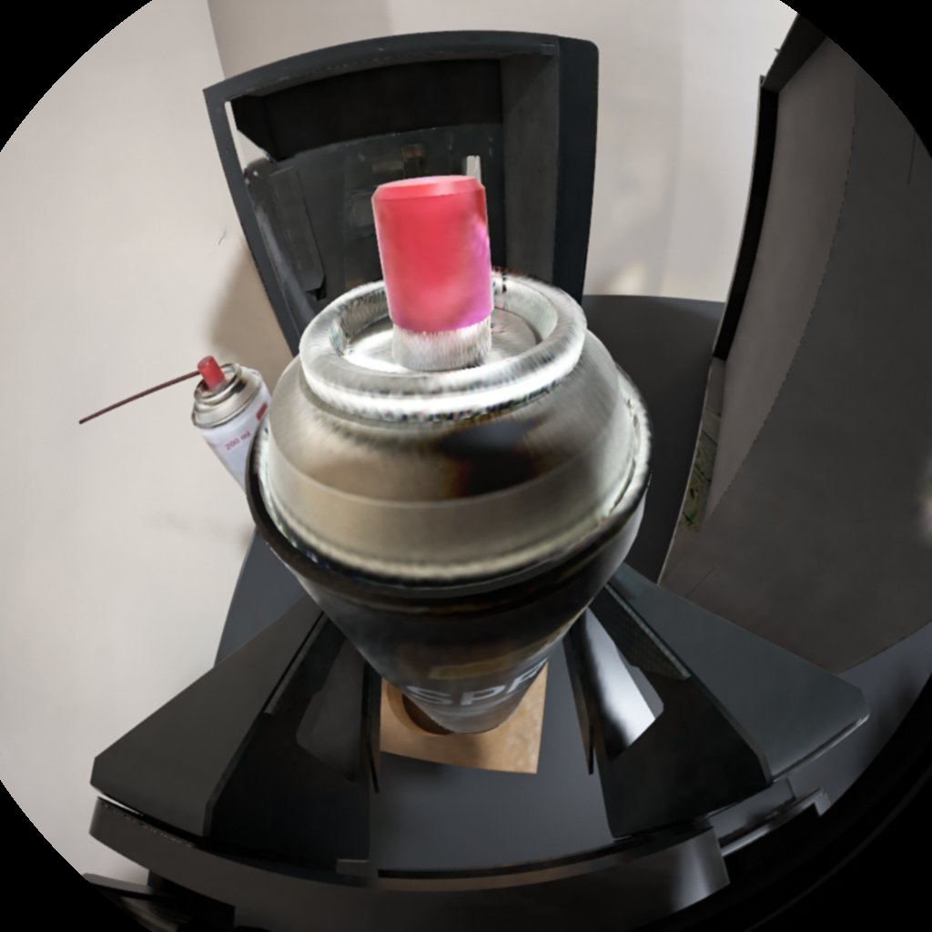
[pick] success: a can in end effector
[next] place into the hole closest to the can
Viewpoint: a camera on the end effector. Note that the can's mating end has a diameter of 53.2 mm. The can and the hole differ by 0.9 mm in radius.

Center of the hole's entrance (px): (434, 688)
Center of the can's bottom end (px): (470, 681)
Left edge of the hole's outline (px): (385, 686)
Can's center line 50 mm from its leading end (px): (468, 655)
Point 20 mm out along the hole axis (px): (426, 684)
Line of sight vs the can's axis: 11 deg
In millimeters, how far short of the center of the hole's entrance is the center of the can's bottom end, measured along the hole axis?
Can't tell exactly from nearly end-on: about 16 to 39 mm. A look from the side would settle it.
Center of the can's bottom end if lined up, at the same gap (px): (424, 682)
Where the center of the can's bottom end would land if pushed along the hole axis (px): (475, 686)
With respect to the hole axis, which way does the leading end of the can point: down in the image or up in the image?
Down
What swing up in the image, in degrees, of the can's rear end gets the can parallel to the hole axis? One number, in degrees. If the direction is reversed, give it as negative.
-4
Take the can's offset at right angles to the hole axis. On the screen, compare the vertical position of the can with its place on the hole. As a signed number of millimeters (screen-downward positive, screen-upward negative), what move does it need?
+1 mm
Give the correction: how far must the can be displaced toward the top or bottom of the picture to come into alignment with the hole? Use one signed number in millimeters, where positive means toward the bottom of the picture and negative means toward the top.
+1 mm
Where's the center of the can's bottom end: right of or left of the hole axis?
Right
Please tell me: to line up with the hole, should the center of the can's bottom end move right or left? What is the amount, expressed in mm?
Left, 23 mm
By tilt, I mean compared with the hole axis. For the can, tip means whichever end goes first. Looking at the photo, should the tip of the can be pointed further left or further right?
It should be pointed further right.
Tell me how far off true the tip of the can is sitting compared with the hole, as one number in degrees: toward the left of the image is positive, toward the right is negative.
5°
